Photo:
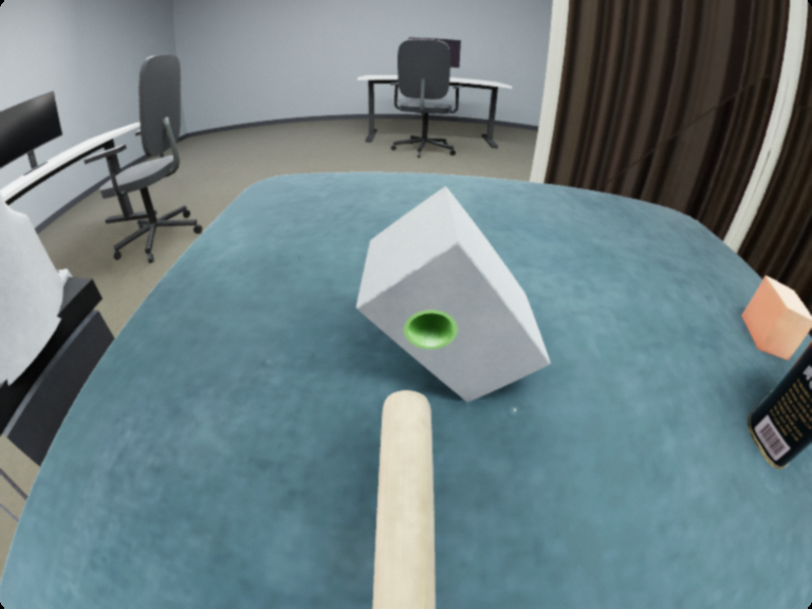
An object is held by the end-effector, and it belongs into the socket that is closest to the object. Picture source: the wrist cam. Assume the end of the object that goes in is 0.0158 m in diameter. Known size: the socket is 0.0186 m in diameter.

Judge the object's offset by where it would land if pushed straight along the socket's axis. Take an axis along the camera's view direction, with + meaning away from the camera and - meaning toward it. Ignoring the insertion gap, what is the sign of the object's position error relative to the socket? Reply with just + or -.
-
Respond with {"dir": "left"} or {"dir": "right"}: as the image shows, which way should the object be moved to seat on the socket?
{"dir": "right"}
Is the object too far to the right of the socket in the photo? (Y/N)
N
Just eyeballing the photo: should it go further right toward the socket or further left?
It should go further right.
